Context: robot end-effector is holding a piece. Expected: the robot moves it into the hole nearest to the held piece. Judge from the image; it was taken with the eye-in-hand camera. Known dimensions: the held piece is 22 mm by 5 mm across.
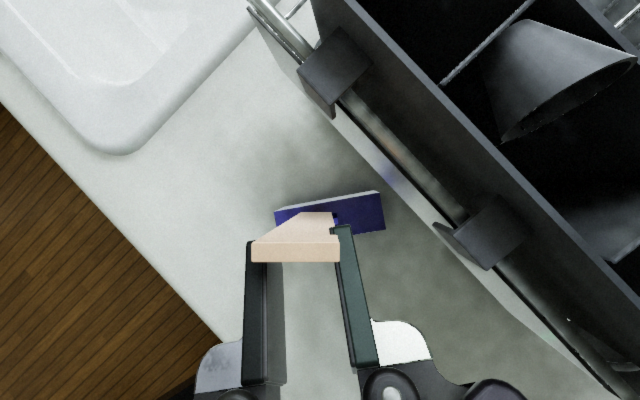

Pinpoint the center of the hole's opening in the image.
[320, 221]
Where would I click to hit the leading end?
[316, 215]
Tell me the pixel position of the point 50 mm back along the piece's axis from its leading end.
[312, 221]
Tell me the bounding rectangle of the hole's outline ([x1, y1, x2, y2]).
[302, 212, 338, 230]
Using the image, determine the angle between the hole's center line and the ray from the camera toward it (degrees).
10 deg
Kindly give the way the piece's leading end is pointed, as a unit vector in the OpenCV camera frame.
[0.02, -0.01, 1.00]
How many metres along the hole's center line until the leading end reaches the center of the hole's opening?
Can't tell exactly when looking along the axis: roughly 0.0000 to 0.0210 m. A side view would settle it.
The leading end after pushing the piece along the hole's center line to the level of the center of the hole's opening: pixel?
[316, 214]
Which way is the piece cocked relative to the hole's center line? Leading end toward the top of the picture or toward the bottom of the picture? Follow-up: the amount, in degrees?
down, 3 deg
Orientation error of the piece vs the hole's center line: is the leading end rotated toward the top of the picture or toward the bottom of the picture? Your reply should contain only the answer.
down
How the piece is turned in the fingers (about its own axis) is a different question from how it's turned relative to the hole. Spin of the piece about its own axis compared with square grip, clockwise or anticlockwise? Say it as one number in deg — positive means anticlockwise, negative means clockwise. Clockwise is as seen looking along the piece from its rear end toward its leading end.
-9
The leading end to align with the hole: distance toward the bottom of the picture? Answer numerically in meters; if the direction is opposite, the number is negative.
0.0048
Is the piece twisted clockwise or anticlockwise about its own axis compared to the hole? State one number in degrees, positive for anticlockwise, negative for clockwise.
-10
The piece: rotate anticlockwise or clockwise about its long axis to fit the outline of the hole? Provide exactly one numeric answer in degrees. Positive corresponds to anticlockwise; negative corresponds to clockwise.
10
